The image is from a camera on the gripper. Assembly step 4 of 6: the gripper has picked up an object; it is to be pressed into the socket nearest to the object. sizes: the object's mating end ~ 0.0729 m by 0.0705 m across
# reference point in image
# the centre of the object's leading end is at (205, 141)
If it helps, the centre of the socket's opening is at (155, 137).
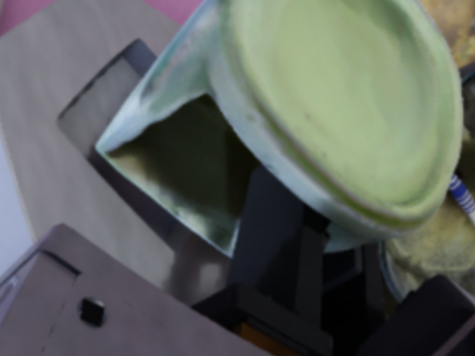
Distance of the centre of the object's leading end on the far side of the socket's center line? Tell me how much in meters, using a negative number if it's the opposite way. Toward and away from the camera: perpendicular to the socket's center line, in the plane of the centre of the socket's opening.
-0.0076

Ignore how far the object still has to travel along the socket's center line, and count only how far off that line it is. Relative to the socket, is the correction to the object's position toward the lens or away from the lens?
Away from the lens

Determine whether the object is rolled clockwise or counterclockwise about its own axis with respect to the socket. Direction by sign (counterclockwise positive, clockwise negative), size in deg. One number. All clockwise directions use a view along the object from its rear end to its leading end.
5

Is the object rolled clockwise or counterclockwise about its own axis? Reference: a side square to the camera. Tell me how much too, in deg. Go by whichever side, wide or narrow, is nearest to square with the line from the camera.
counterclockwise, 27°

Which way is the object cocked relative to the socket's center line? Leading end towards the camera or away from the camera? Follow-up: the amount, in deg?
away, 17°

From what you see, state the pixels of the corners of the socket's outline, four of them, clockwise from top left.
(49, 117), (139, 33), (234, 150), (178, 256)

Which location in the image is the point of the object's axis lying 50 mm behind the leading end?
(284, 102)

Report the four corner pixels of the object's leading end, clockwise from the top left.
(183, 28), (297, 133), (232, 261), (87, 147)

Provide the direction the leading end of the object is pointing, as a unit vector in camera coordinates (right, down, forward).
[-0.58, 0.37, 0.72]

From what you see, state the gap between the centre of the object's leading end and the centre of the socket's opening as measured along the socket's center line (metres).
0.0305 m

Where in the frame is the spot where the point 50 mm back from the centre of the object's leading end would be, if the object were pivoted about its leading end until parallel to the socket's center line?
(308, 89)

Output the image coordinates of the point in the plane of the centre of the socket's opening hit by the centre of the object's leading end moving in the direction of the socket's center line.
(156, 165)
